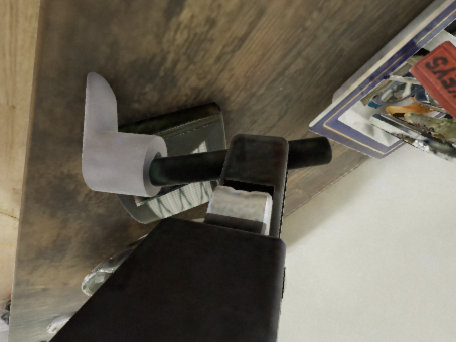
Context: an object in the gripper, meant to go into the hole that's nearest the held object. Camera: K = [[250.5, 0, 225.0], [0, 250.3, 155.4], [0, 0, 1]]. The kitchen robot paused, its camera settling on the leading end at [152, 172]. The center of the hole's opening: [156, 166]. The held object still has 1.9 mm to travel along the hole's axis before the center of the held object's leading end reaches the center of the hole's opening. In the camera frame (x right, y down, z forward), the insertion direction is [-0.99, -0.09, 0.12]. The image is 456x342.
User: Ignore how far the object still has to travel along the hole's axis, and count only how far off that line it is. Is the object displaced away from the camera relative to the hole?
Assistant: No
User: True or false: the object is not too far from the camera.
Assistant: True
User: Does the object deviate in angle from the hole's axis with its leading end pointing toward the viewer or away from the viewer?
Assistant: away
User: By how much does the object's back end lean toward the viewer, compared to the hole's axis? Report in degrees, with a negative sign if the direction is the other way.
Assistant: +3.0
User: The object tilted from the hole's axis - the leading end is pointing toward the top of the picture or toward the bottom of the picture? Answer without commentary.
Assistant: down
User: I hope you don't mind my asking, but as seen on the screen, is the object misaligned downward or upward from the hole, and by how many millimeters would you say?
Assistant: Downward, 3 mm
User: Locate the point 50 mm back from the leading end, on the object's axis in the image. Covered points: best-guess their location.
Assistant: [270, 157]
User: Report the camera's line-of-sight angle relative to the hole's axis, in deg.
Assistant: 68.2 degrees
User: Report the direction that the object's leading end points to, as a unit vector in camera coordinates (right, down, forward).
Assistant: [-0.98, 0.13, 0.15]
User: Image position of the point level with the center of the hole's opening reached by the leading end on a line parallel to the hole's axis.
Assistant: [148, 172]
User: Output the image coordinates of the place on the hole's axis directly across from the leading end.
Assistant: [160, 166]
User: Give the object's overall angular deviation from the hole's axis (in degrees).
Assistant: 13.0 degrees
